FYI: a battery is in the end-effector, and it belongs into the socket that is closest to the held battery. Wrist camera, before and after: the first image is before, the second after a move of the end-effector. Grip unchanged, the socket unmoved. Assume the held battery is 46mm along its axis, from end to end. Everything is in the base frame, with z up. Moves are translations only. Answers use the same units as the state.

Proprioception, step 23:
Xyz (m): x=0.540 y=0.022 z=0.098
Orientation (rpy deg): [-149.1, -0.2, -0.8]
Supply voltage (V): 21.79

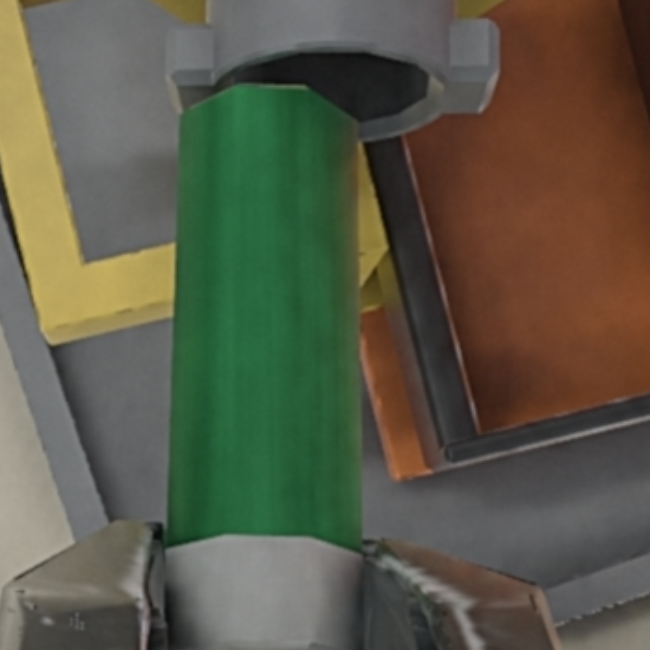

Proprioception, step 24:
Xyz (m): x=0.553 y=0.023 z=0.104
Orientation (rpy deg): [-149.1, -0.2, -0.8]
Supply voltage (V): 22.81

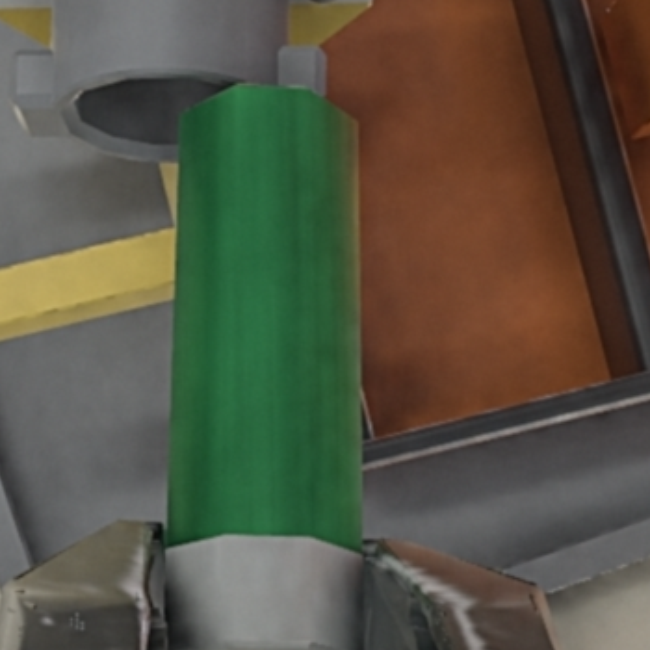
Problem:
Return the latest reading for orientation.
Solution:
[-149.1, -0.2, -0.8]
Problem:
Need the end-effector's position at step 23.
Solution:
x=0.540 y=0.022 z=0.098
